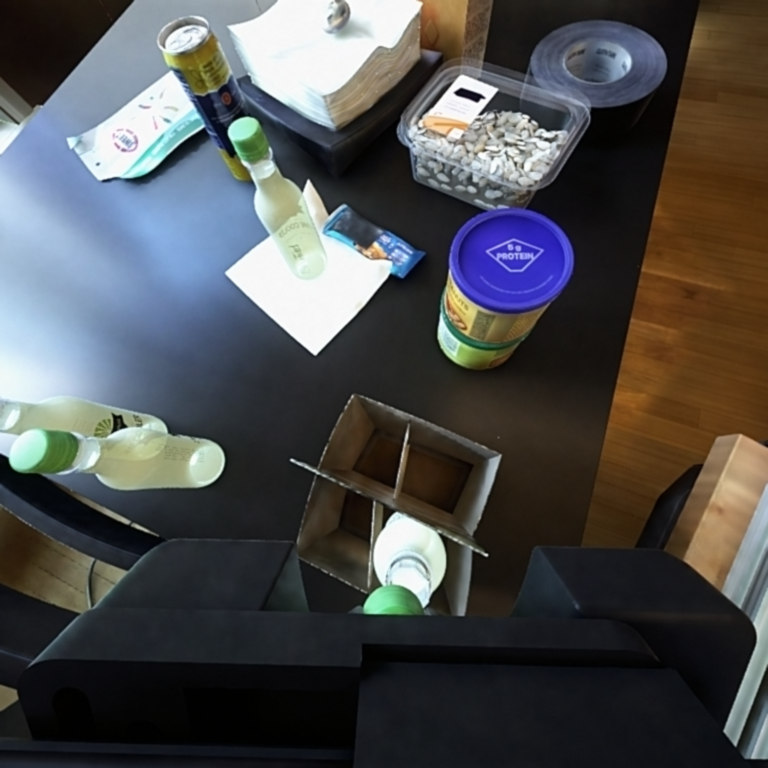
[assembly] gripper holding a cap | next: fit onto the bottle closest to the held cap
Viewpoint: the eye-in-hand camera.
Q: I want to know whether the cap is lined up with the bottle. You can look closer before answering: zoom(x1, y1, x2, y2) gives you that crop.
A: zoom(310, 530, 450, 670)
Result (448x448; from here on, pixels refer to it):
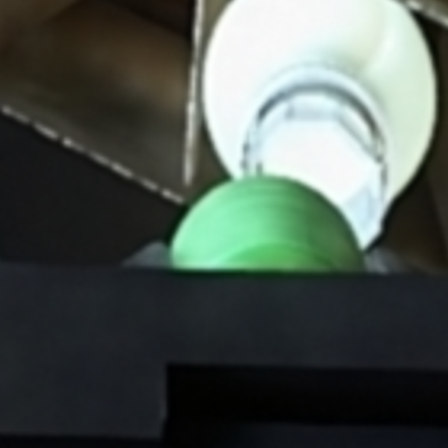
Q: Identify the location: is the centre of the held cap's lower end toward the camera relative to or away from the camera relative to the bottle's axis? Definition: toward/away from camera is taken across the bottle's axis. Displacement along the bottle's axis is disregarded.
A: Away
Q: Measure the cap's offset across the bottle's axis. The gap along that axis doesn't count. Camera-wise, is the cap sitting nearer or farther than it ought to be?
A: farther
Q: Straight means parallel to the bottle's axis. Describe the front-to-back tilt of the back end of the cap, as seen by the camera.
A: Leaning away from the camera
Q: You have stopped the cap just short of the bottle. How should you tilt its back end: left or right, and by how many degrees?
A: Left, 7°
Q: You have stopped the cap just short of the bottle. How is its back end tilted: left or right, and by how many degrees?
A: Right, 7°
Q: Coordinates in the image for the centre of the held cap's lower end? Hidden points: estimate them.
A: (266, 282)
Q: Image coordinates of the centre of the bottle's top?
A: (312, 195)
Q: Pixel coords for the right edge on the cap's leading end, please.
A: (366, 296)
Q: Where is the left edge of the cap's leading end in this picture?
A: (166, 269)
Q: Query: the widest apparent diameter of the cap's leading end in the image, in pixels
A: 223 px
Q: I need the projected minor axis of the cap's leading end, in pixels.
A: 200 px
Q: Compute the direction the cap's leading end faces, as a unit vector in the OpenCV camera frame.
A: [-0.01, 0.16, 0.99]
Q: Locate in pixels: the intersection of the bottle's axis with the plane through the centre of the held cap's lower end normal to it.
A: (309, 240)
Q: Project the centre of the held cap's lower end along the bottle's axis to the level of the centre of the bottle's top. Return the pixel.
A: (274, 232)
